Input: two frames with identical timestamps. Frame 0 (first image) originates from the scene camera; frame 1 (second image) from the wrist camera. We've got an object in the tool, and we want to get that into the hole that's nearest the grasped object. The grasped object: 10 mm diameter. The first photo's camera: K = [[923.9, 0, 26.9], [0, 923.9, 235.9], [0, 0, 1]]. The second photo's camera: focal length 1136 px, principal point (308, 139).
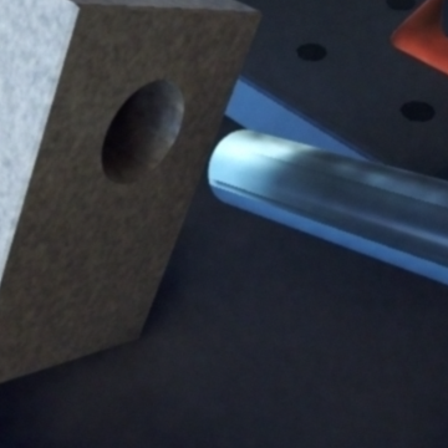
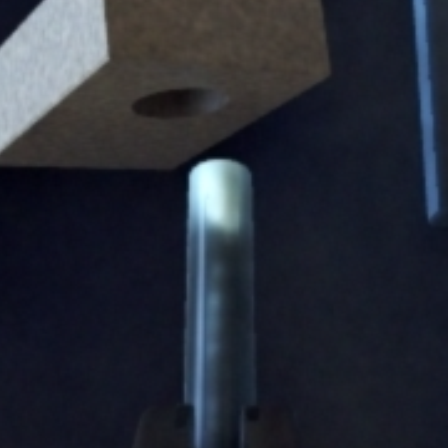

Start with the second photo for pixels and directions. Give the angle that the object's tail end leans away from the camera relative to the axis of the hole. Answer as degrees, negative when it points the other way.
-21

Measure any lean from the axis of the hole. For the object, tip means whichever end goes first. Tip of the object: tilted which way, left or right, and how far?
6° to the right

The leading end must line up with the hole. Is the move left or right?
Left

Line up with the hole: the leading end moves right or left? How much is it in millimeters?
Left, 5 mm

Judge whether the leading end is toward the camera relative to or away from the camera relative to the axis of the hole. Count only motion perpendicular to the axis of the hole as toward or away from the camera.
Away

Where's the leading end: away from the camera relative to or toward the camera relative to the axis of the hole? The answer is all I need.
Away
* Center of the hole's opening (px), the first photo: (143, 133)
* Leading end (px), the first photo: (236, 166)
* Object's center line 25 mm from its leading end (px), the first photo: (386, 213)
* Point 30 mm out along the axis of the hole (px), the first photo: (325, 244)
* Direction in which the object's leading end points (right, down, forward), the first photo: [-0.47, -0.27, 0.84]
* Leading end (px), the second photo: (220, 175)
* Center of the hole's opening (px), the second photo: (180, 103)
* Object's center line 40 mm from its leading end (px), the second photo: (219, 410)
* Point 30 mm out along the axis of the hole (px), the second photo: (198, 288)
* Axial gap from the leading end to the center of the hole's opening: 12 mm
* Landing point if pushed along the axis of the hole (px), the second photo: (212, 104)
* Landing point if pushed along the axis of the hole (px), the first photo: (171, 127)

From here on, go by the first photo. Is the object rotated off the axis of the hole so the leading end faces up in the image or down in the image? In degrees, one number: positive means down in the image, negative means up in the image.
9
